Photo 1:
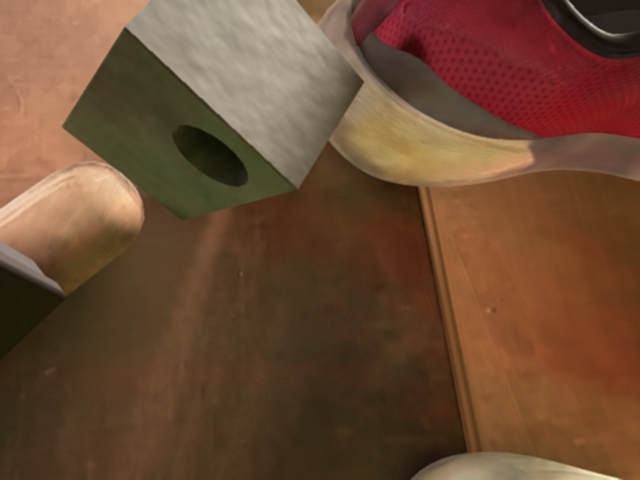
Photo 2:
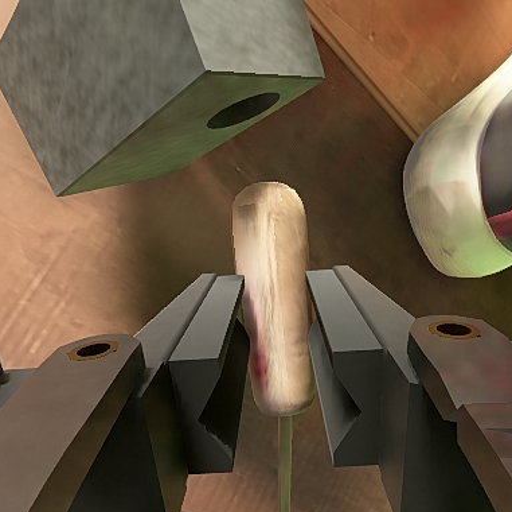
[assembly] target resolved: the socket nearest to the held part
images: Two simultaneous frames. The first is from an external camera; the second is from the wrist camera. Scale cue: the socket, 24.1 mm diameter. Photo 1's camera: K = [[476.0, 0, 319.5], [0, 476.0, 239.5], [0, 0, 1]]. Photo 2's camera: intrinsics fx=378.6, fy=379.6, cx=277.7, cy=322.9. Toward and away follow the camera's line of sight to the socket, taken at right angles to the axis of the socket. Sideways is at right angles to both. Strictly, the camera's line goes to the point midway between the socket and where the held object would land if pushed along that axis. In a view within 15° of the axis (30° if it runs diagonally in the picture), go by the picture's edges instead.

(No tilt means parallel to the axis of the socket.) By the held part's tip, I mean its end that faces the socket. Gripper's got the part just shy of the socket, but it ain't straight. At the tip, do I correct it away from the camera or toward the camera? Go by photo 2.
Toward
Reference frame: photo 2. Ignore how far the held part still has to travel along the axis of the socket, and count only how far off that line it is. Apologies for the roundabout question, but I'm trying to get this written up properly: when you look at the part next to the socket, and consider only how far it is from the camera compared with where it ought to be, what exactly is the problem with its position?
It's too close to the camera
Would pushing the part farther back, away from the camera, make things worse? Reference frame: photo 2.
No
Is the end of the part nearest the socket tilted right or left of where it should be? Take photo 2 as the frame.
right
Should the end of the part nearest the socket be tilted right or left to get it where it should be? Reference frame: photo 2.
left
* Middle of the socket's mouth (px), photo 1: [210, 157]
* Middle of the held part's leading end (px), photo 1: [128, 183]
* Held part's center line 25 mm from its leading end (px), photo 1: [33, 254]
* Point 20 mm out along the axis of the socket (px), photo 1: [168, 213]
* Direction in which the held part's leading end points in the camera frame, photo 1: [0.68, -0.65, 0.35]
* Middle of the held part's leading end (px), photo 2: [264, 183]
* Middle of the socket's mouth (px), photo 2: [243, 111]
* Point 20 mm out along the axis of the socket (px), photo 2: [266, 177]
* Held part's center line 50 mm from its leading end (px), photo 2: [280, 352]
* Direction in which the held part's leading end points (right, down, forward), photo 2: [-0.09, -0.97, -0.21]
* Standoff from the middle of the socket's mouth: 23 mm
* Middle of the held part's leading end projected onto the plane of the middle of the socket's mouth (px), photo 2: [234, 99]
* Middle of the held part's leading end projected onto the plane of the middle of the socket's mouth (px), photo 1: [183, 116]
